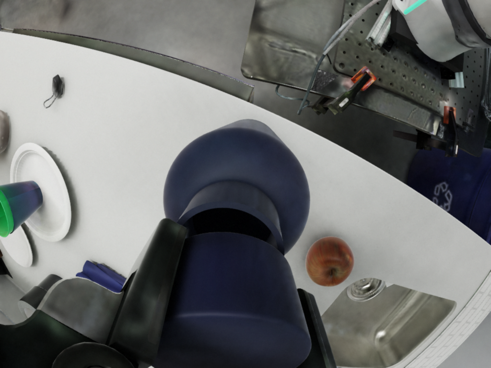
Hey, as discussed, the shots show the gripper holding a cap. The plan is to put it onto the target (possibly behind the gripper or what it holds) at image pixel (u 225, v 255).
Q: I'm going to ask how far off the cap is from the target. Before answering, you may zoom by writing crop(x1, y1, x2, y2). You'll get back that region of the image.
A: crop(50, 78, 340, 368)
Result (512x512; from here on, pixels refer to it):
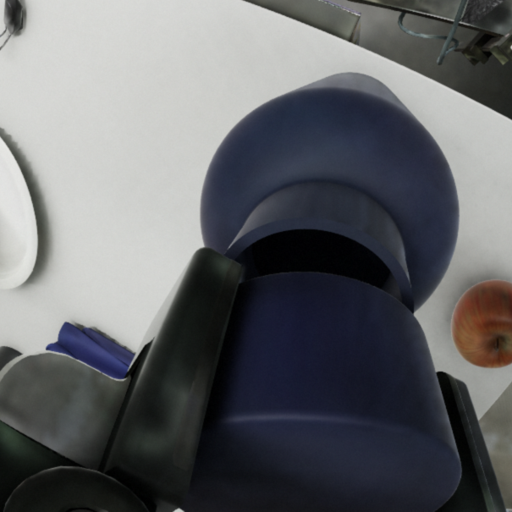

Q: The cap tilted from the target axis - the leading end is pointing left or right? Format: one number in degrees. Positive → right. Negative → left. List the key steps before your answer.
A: Leading end at (306, 365)
20 mm back along its center line: (304, 463)
If it were straight, that would be at (290, 454)
The difference has a component of 16.2 px right
At about 7.13 px/mm, that's 16.2 / 7.13 = 2.3 mm
Its back end leans asin(2.3 / 20) = 7° that way, so its leading end points left
=> -7

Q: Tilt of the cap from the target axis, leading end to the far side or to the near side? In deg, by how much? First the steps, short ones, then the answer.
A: Leading end at (306, 365)
20 mm back along its center line: (304, 463)
If it were straight, that would be at (290, 454)
The difference has a component of 7.6 px to the far side
At about 3.84 px/mm, that's 7.6 / 3.84 = 2.0 mm
Its back end leans asin(2.0 / 20) = 6° that way, so its leading end points to the near side
=> Near side, 6°

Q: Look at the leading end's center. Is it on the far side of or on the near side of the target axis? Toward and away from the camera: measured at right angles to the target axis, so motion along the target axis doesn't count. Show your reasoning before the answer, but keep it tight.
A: Leading end at (306, 365), target at (310, 313)
Gap along the axis ≈ 5.5 mm
Pushed straight on, it lands at (309, 347)
Its miss has a component of 33.1 px to the far side
Scale that way ≈ 4.32 px/mm
Offset = 33.1 / 4.32 = 7.7 mm
=> Far side
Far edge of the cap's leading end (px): (292, 430)
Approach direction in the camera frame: [0.04, -0.29, 0.96]
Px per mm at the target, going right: 5.7
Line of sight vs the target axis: 35°
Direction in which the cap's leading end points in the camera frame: [-0.05, -0.40, 0.91]
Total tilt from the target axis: 9°
